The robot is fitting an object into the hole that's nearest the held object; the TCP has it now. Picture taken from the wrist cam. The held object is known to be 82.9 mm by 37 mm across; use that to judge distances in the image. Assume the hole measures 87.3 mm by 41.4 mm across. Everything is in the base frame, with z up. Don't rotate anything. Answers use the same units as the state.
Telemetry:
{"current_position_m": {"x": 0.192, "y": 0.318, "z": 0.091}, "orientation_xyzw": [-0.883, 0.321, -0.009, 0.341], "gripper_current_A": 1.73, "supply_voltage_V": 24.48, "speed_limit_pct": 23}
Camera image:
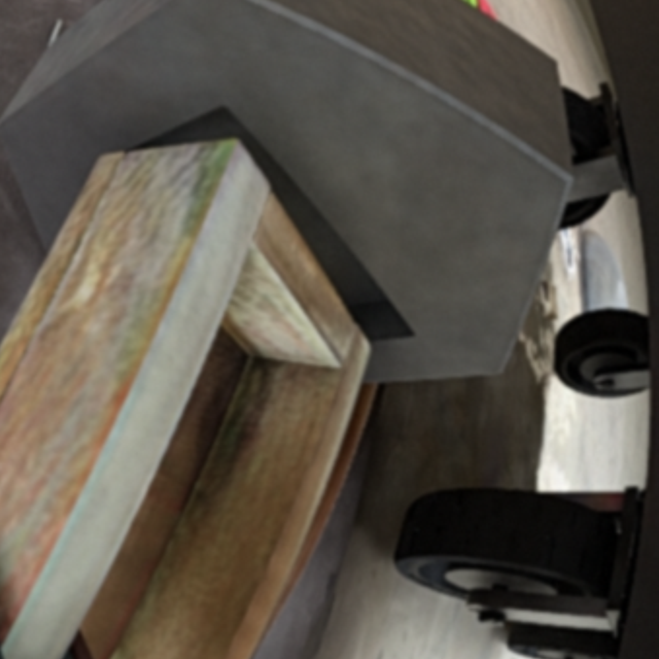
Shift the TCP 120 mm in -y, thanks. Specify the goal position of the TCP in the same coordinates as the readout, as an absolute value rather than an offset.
{"x": 0.192, "y": 0.198, "z": 0.091}
